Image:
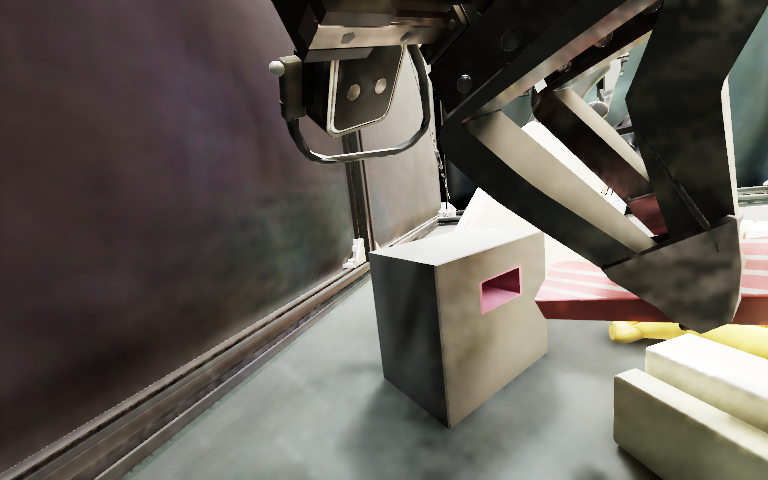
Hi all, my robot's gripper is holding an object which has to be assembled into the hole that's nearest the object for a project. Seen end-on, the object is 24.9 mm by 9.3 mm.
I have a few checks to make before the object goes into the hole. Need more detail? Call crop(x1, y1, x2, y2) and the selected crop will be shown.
crop(388, 100, 768, 480)
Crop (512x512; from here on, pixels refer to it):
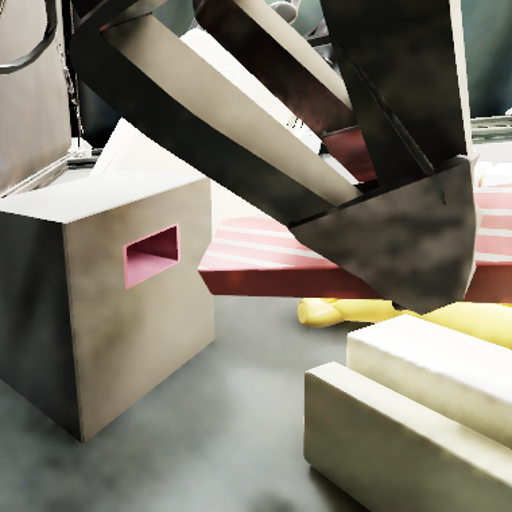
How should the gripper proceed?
Swing the object's rear end 14° toward the bottom of the picture and 4° away from the viewer, pivoting on its leading end. Roll it 23° clockwise, as seen from its rear end. Move the object 3.8 mm toward the bottom of the picture and 2.1 mm away from the viewer. Then slide it straight in.
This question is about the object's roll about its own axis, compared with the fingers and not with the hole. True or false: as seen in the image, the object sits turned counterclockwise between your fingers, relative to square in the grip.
True
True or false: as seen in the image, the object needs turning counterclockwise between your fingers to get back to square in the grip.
False
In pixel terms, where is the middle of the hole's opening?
(153, 254)
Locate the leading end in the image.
(215, 255)
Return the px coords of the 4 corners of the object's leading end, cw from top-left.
(221, 218), (234, 241), (209, 296), (194, 270)
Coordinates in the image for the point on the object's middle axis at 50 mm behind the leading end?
(477, 241)
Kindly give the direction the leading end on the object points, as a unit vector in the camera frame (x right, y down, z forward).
[-0.55, 0.19, 0.81]
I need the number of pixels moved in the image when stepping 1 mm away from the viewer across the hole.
1.7
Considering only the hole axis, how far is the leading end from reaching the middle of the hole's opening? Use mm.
20.9 mm
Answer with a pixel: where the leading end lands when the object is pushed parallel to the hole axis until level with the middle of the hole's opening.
(152, 242)
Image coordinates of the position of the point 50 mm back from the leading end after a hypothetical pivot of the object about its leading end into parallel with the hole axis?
(484, 308)
